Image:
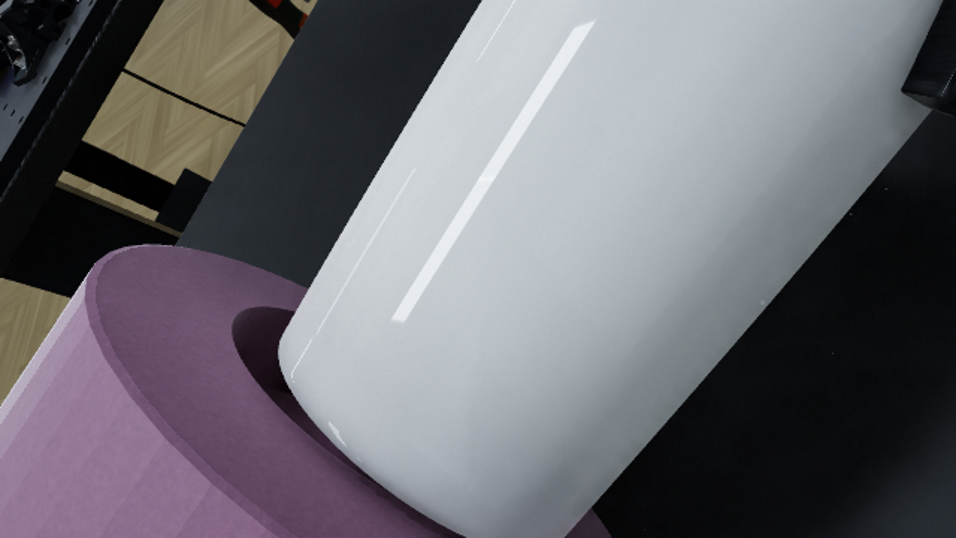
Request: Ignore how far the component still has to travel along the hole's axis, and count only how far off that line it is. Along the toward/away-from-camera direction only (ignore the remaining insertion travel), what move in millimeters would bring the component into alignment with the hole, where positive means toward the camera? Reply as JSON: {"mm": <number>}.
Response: {"mm": -8.6}
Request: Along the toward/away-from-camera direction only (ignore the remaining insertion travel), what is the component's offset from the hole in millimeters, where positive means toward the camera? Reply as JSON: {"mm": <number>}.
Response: {"mm": 8.6}
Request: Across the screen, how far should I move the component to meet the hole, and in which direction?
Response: 7.8 mm to the left
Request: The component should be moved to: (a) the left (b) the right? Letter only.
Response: a
